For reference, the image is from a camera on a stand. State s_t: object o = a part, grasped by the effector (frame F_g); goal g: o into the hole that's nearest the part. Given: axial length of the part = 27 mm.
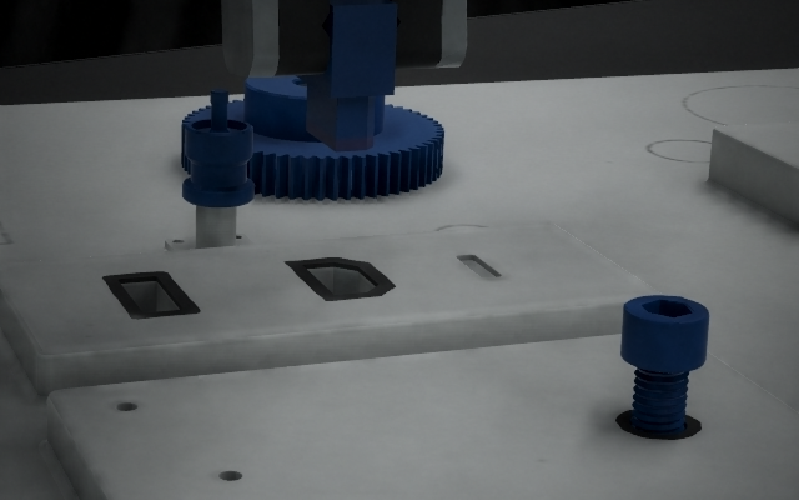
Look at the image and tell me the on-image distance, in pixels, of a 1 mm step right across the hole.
5.4

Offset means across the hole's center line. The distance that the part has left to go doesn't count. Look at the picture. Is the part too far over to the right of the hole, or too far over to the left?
left

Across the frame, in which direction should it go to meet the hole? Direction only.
right

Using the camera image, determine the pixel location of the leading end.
(341, 140)

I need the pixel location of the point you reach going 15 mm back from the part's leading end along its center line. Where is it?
(343, 59)

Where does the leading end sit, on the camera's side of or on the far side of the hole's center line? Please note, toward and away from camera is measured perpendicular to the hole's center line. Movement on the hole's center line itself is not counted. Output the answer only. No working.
far side

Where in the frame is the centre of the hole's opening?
(343, 277)

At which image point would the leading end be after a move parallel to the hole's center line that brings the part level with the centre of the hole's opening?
(337, 272)
